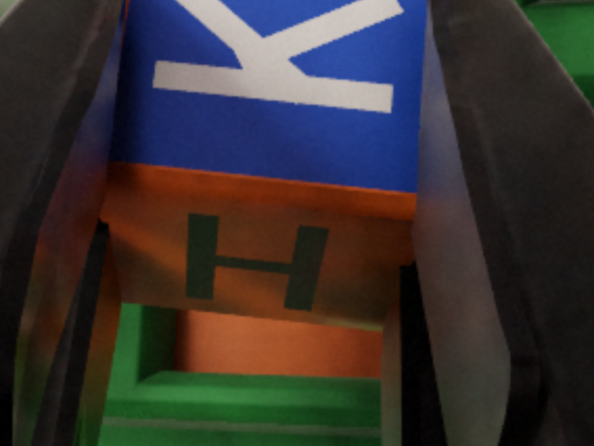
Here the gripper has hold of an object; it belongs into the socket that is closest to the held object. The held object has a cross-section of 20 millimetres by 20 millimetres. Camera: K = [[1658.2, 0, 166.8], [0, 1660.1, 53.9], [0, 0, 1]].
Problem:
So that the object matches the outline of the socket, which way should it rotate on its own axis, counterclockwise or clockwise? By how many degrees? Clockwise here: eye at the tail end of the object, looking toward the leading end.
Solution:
1° counterclockwise

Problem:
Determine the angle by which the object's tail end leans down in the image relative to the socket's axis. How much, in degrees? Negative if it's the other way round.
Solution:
-11

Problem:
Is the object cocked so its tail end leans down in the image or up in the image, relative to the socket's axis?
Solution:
Up

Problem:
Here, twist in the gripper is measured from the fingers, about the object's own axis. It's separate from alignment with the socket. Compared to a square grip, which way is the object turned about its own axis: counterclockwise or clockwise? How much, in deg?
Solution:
1° clockwise

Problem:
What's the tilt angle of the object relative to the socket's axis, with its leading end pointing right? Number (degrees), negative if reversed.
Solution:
-19

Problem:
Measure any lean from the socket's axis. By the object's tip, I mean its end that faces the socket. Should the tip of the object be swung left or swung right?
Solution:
It should be swung right.

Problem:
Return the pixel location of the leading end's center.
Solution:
(259, 182)

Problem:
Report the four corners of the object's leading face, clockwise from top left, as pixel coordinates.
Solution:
(132, 40), (413, 69), (399, 339), (93, 304)

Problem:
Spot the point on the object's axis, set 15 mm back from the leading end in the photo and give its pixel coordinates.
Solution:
(272, 79)

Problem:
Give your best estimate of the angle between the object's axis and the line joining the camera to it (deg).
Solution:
25

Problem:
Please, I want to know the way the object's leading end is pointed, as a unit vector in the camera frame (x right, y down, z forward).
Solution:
[0.00, 0.48, 0.88]

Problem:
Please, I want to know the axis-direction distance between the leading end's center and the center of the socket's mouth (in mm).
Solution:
17

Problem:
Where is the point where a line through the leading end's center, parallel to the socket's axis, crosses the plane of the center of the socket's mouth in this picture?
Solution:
(318, 229)

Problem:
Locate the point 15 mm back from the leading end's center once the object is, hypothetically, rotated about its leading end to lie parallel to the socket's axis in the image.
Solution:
(191, 128)
